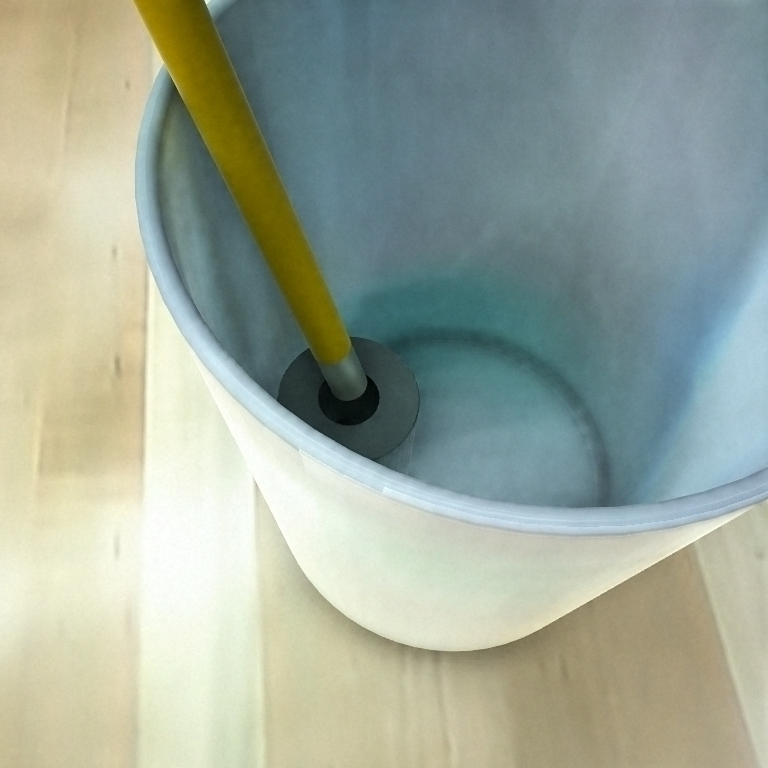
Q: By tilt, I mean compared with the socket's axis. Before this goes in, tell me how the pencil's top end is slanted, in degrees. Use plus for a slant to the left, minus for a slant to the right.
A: +14°
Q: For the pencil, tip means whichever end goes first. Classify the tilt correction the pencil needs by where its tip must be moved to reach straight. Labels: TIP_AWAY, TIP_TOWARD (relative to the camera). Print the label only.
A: TIP_AWAY
